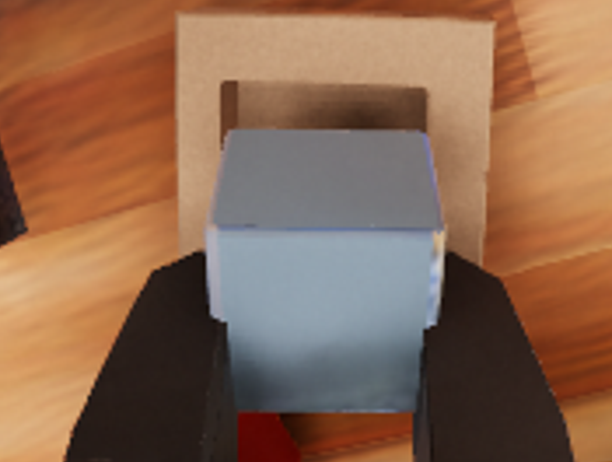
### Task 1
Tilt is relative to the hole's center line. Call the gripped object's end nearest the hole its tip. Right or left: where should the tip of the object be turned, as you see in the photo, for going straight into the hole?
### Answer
right
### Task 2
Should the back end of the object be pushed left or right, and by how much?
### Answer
Left, 7.9°
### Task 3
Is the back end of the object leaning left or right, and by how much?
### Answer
Right, 7.9°
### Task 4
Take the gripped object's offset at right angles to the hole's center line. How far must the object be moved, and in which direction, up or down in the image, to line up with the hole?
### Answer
1.0 mm up
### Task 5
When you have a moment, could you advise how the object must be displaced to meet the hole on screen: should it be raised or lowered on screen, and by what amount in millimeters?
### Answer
Raised, 1.0 mm
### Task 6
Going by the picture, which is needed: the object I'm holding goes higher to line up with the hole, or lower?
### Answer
higher
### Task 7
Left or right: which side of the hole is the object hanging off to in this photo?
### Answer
right
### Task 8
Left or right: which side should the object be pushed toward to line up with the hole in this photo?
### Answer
left
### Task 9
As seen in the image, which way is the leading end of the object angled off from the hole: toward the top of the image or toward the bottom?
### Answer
top
